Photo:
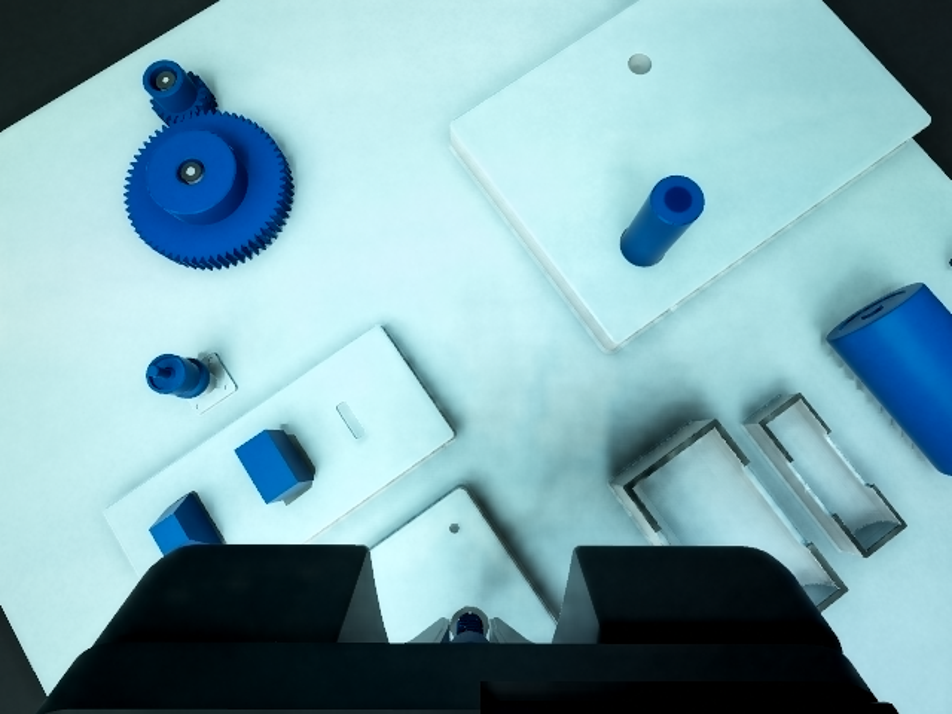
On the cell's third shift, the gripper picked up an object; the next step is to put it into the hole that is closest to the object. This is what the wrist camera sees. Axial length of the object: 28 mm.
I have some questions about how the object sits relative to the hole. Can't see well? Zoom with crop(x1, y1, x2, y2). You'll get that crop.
crop(390, 550, 540, 700)
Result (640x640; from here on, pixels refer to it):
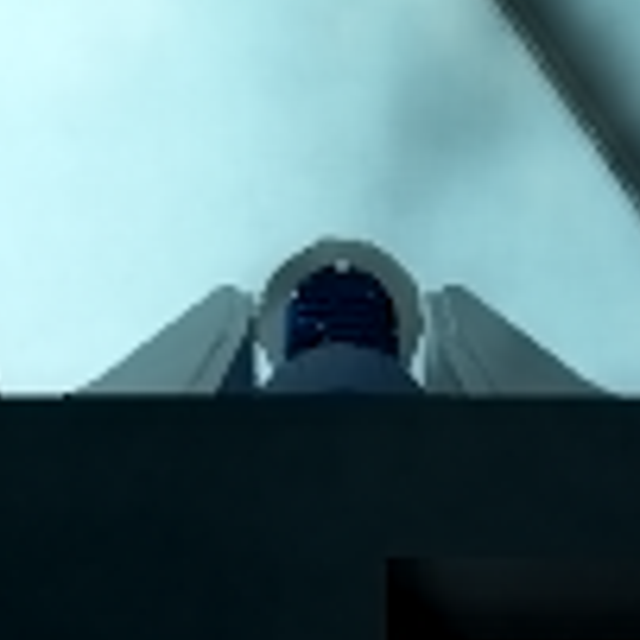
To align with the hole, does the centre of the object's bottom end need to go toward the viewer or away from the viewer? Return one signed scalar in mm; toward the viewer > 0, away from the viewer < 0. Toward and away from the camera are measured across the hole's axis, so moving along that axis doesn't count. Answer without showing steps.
-3.8
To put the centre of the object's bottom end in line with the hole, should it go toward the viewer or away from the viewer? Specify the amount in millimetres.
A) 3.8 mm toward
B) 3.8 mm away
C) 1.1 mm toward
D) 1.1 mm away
B
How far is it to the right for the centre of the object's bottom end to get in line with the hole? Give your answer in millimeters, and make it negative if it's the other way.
0.0
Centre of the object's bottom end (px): (341, 324)
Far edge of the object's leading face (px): (335, 384)
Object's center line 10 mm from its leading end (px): (339, 379)
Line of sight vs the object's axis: 19.9°
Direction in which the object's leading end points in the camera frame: [0.00, 0.12, 0.99]
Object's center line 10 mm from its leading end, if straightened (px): (337, 371)
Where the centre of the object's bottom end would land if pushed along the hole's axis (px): (345, 272)
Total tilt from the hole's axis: 3.0°
